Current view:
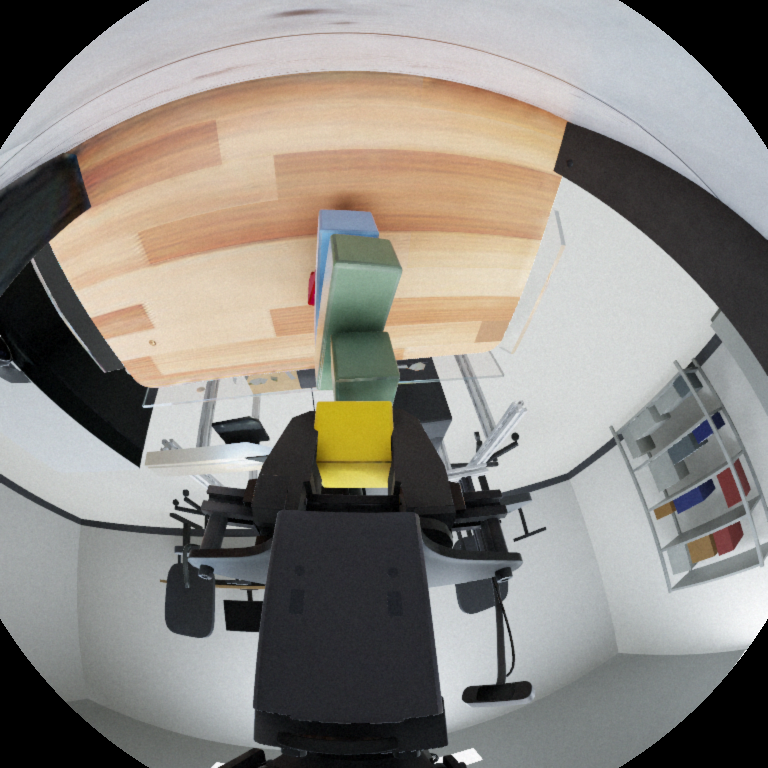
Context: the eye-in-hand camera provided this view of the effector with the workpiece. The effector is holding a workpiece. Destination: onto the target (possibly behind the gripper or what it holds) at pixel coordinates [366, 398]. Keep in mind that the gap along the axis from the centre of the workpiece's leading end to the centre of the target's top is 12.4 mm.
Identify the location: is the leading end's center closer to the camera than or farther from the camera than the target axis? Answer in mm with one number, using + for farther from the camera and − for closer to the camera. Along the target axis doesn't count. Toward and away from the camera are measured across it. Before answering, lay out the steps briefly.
Leading end at [355, 419], target at [366, 398]
Gap along the axis ≈ 12.4 mm
Pushed straight on, it lands at [352, 395]
Its miss has a component of 4.5 px closer to the camera
Scale that way ≈ 1.23 px/mm
Offset = 4.5 / 1.23 = 3.7 mm
Final answer: -3.7
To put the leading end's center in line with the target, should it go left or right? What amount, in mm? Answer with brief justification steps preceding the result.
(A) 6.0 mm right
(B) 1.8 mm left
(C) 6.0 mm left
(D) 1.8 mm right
Leading end at [355, 419], target at [366, 398]
Gap along the axis ≈ 12.4 mm
Pushed straight on, it lands at [352, 395]
Its miss has a component of 13.1 px left
Scale that way ≈ 2.19 px/mm
Offset = 13.1 / 2.19 = 6.0 mm
Final answer: A
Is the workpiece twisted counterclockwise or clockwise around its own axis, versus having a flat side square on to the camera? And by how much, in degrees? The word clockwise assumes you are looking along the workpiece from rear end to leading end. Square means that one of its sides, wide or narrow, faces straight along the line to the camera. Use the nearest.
Counterclockwise, 3°
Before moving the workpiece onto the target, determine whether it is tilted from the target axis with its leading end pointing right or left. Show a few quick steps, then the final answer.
Leading end at [355, 419]
20 mm back along its center line: [354, 462]
If it were straight, that would be at [361, 462]
The difference has a component of 6.9 px left
At about 2.51 px/mm, that's 6.9 / 2.51 = 2.7 mm
Its rear end leans asin(2.7 / 20) = 8° that way, so its leading end points right
Final answer: Right
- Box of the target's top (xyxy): [334, 376, 401, 417]
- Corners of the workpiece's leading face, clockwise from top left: [316, 400], [392, 399], [389, 435], [325, 435]
